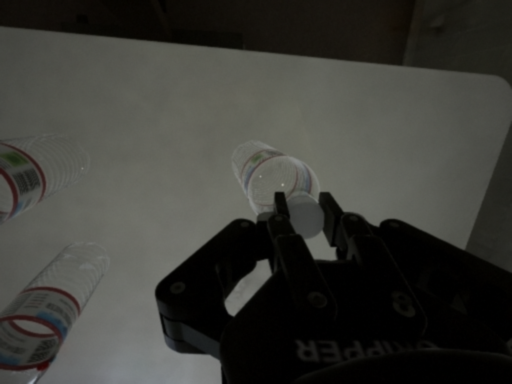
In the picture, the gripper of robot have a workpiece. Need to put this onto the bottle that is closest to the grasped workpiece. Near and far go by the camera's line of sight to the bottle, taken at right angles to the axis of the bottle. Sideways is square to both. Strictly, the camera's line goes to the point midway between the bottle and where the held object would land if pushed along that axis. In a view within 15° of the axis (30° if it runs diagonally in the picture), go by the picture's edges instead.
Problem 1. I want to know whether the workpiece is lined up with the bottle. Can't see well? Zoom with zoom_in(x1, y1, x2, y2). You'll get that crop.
zoom_in(250, 140, 350, 240)
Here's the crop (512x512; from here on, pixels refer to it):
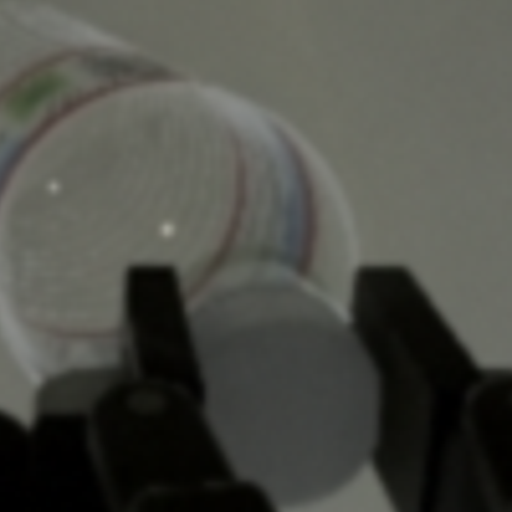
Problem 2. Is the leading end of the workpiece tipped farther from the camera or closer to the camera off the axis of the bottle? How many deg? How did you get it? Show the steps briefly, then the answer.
Leading end at (260, 376)
10 mm back along its center line: (274, 404)
If it were straight, that would be at (290, 406)
The difference has a component of 11.7 px closer to the camera
At about 6.28 px/mm, that's 11.7 / 6.28 = 1.9 mm
Its rear end leans asin(1.9 / 10) = 11° that way, so its leading end points farther from the camera
Answer: farther, 11°
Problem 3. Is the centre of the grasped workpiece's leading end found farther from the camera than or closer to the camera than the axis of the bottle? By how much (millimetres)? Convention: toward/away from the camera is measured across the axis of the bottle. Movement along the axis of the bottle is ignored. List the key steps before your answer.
Leading end at (260, 376), bottle at (246, 338)
Gap along the axis ≈ 11.9 mm
Pushed straight on, it lands at (229, 344)
Its miss has a component of 8.0 px closer to the camera
Scale that way ≈ 5.71 px/mm
Offset = 8.0 / 5.71 = 1.4 mm
Answer: closer, 1.4 mm
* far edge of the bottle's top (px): (305, 397)
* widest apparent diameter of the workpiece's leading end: 202 px
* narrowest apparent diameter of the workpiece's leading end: 183 px
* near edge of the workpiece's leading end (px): (194, 307)
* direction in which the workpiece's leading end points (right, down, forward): [0.01, -0.29, 0.96]
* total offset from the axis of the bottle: 2.8 mm
